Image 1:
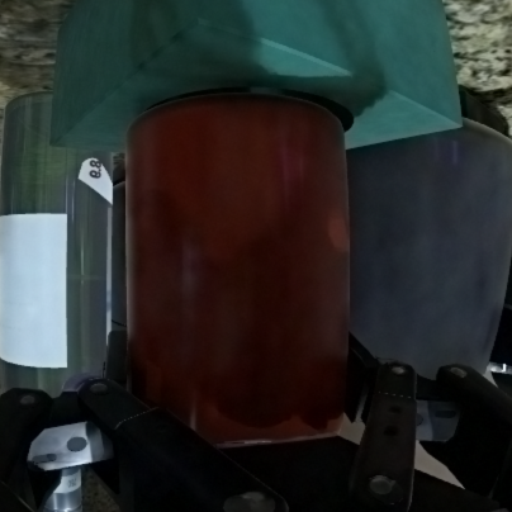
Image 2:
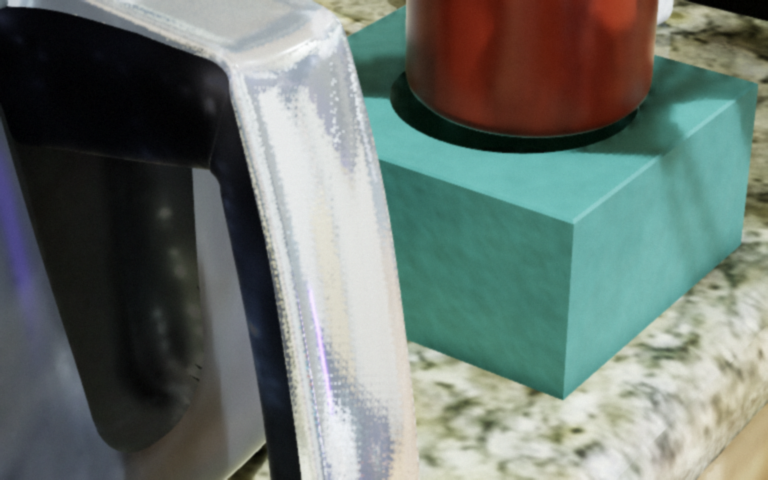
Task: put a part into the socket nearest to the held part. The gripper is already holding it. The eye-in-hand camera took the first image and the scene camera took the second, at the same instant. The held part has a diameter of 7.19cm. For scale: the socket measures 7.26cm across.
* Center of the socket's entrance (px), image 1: [247, 124]
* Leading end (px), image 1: [234, 125]
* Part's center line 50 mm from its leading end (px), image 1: [238, 276]
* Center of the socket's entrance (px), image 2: [514, 97]
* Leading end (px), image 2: [527, 86]
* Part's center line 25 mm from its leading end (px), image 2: [531, 7]
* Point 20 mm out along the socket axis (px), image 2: [516, 33]
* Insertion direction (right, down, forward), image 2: [-0.01, 0.87, 0.49]
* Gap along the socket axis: 1 mm
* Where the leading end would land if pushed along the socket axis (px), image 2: [527, 90]
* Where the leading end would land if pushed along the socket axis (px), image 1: [234, 121]
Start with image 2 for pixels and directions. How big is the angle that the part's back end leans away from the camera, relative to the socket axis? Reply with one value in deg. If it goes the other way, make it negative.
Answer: -2
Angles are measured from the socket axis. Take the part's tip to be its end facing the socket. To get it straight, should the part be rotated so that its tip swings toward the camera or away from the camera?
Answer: Toward the camera
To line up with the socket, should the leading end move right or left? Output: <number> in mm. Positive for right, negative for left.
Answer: -4
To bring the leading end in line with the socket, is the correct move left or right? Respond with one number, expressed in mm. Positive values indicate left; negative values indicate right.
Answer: 4
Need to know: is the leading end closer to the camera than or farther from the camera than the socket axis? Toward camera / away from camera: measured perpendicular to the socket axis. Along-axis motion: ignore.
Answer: Farther
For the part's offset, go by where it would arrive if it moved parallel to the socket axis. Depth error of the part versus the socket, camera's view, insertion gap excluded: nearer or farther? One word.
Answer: farther
